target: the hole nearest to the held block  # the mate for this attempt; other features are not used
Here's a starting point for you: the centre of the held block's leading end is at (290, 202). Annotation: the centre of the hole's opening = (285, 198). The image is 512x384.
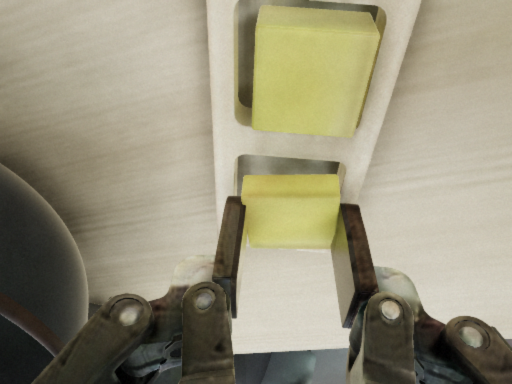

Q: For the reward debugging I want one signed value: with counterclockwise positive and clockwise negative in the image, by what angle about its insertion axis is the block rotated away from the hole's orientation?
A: 7°
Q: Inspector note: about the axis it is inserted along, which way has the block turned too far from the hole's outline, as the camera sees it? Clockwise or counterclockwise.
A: counterclockwise
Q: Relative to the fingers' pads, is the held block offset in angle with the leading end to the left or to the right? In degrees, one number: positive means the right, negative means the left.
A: 0
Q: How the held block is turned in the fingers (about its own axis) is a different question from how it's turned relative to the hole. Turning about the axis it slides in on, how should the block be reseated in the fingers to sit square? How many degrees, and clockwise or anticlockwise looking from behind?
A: 6 degrees clockwise
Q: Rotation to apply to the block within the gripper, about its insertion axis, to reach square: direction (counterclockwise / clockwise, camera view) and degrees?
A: clockwise, 6°
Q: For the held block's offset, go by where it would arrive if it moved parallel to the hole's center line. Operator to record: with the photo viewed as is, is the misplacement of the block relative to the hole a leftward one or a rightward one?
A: Rightward
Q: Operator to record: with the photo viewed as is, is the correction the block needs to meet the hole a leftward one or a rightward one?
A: Leftward
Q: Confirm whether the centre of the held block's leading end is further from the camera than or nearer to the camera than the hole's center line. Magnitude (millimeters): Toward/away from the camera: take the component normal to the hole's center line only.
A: 0.5 mm nearer
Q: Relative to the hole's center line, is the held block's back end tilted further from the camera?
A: Yes
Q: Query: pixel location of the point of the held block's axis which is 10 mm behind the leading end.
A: (290, 224)
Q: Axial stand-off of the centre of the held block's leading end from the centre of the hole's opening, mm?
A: 2.4 mm
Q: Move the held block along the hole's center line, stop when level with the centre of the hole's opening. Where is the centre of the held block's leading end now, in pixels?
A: (290, 197)
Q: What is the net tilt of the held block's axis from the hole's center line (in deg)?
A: 7
